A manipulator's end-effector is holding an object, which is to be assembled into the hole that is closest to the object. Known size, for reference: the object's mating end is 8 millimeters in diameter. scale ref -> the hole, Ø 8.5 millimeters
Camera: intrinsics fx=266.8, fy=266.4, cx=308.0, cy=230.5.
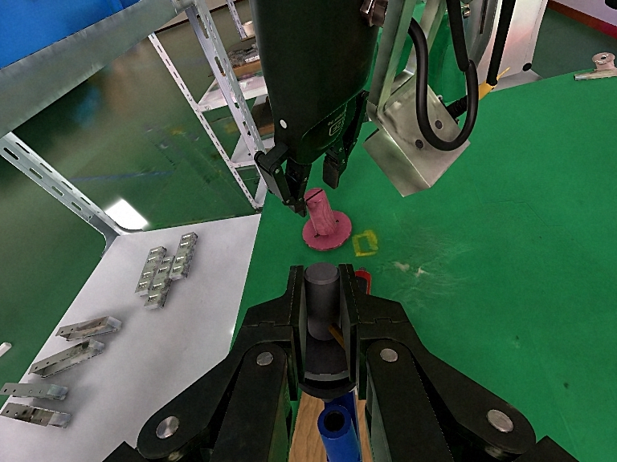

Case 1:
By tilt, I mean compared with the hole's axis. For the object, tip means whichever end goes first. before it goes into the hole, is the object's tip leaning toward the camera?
no
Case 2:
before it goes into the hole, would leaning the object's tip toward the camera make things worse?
no
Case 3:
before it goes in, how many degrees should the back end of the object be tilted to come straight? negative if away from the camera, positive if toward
-9°
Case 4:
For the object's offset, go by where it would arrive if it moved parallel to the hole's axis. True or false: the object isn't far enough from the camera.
False
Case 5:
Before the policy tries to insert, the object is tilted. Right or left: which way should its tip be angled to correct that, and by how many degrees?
Right, 9 degrees
